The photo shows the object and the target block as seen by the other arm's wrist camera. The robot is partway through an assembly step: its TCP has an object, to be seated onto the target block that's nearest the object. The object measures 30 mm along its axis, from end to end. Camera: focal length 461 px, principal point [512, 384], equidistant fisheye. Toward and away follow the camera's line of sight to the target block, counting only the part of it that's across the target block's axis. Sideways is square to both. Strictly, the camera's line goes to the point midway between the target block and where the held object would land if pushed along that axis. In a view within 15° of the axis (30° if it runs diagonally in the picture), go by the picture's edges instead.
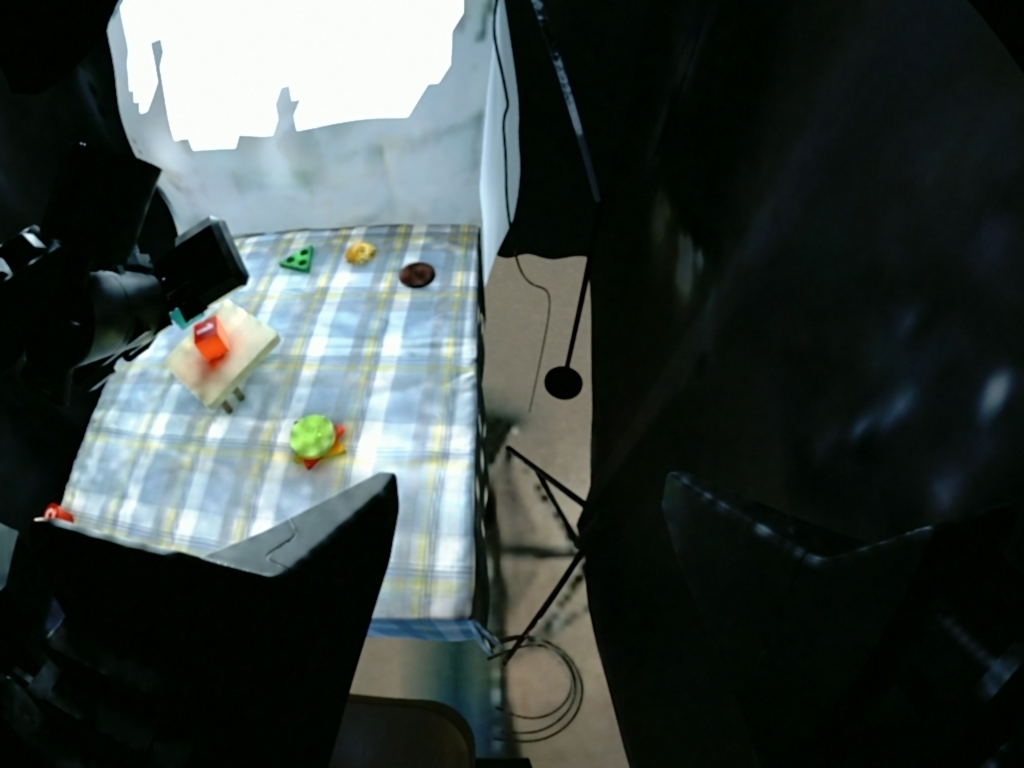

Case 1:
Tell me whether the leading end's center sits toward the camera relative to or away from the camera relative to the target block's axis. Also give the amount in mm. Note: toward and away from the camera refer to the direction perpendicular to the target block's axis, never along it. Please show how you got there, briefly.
Leading end at [192, 314], target block at [204, 329]
Gap along the axis ≈ 27.2 mm
Pushed straight on, it lands at [204, 331]
Its miss has a component of 1.5 px toward the camera
Scale that way ≈ 0.57 px/mm
Offset = 1.5 / 0.57 = 2.6 mm
Final answer: toward, 2.6 mm
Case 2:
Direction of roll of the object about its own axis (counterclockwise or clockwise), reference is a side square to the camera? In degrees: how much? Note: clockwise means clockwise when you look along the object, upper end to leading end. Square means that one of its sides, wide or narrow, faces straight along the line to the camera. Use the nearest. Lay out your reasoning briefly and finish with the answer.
Across its leading end, its midline runs from [181, 321] to [203, 306]
Square to the camera, that would run from [183, 324] to [202, 303]
So it's rolled about 23° clockwise
Final answer: clockwise, 23 deg
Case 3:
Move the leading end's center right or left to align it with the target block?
right
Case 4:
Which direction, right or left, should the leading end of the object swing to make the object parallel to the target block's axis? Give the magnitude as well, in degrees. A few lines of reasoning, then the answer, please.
Leading end at [192, 314]
10 mm back along its center line: [187, 308]
If it were straight, that would be at [188, 307]
The difference has a component of 1.5 px left
At about 0.99 px/mm, that's 1.5 / 0.99 = 1.5 mm
Its upper end leans asin(1.5 / 10) = 9° that way, so its leading end points right
Final answer: left, 9 deg
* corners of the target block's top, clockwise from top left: [192, 325], [216, 314], [217, 333], [193, 344]
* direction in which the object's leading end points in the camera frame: [0.09, 0.48, 0.87]
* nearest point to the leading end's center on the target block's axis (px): [193, 311]
